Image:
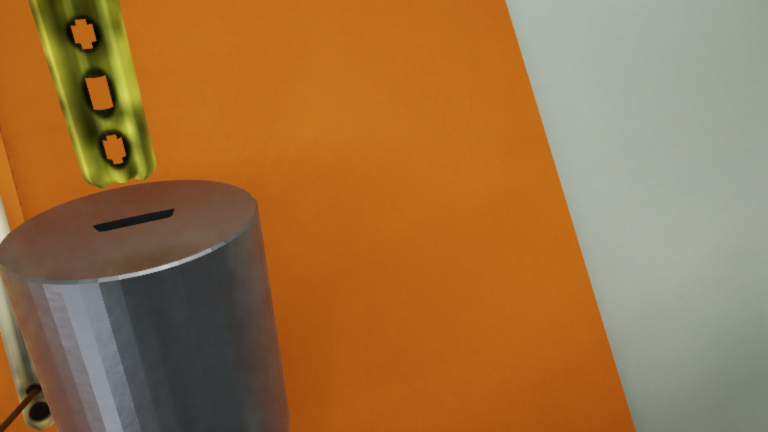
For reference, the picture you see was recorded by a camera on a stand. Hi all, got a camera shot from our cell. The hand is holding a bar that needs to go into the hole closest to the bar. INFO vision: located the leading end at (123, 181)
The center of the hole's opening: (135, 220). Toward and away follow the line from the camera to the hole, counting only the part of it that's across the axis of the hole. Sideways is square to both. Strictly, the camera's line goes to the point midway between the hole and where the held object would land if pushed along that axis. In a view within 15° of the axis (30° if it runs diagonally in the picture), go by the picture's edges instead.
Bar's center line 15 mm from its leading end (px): (104, 109)
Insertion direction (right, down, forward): [0.05, 0.92, 0.40]
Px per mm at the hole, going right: 5.1
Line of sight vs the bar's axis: 66°
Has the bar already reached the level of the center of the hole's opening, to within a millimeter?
No
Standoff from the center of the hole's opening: 10.5 mm
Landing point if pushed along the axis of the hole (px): (135, 230)
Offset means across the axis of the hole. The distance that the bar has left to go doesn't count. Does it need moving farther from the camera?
Yes.
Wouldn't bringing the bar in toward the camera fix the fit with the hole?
No
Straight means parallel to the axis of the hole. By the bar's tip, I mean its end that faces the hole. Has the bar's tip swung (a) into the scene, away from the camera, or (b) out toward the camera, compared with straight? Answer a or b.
a
